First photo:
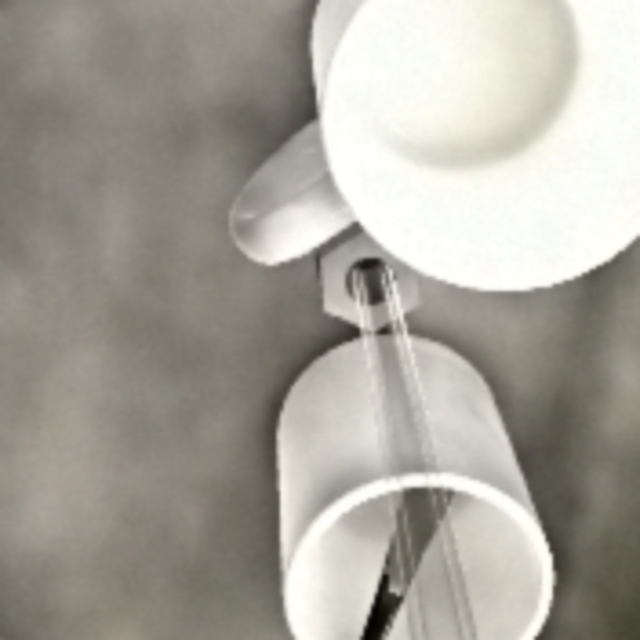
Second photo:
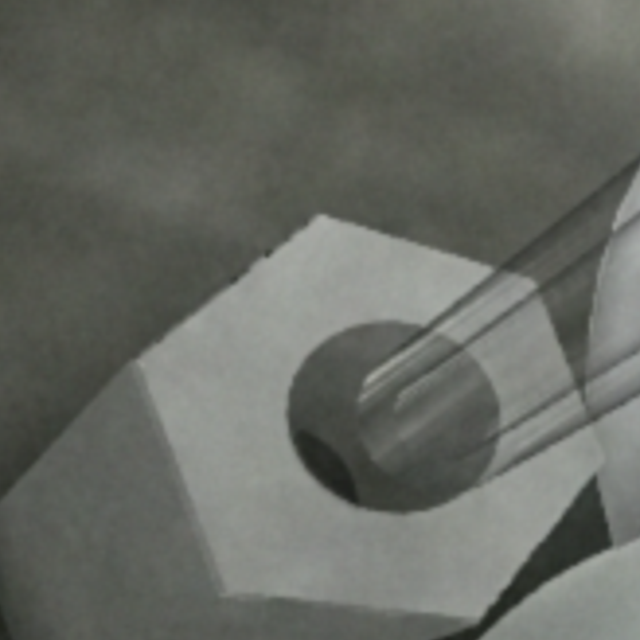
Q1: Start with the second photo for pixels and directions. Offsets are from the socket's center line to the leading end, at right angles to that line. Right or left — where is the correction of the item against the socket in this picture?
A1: Left
